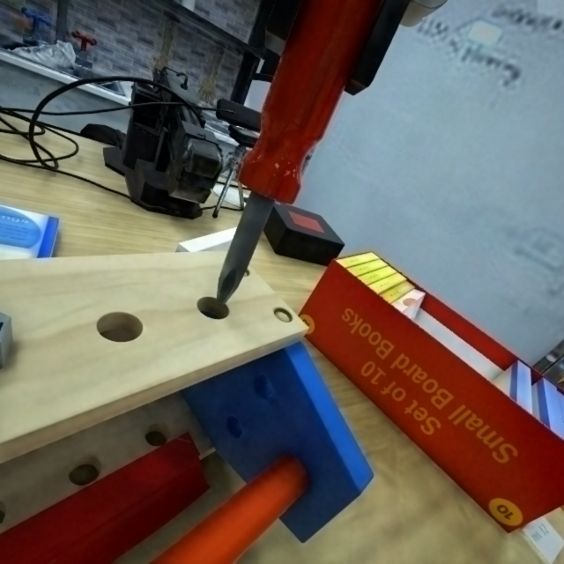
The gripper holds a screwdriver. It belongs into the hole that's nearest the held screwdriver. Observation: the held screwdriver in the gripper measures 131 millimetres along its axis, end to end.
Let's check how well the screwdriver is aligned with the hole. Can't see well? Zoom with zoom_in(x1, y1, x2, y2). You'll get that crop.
zoom_in(170, 240, 280, 350)
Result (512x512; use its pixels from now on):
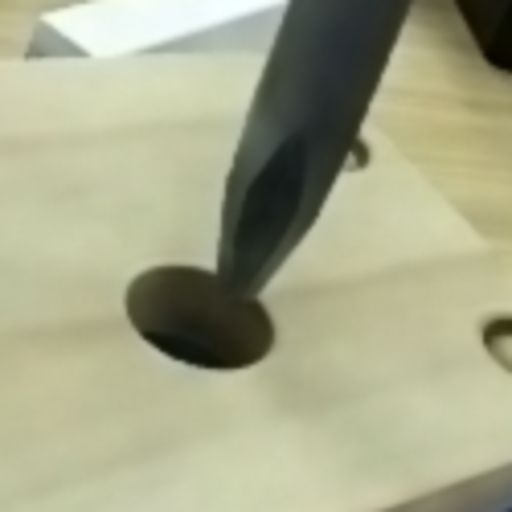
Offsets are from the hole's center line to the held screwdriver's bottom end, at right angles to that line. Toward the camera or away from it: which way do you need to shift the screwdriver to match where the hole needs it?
Toward
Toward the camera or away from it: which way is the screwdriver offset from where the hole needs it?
Away
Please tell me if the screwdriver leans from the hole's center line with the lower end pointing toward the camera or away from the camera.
toward
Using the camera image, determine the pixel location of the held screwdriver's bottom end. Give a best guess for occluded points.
[234, 291]
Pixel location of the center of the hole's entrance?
[201, 315]
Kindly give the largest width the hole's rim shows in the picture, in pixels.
153 px
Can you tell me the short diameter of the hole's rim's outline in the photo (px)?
93 px
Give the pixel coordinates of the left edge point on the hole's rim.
[129, 285]
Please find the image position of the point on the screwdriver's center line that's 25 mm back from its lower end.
[325, 65]
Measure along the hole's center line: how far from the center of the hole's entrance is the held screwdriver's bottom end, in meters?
0.003 m
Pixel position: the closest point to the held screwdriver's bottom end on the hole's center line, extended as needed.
[211, 291]
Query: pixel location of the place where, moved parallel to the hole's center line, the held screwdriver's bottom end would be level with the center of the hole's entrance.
[224, 314]
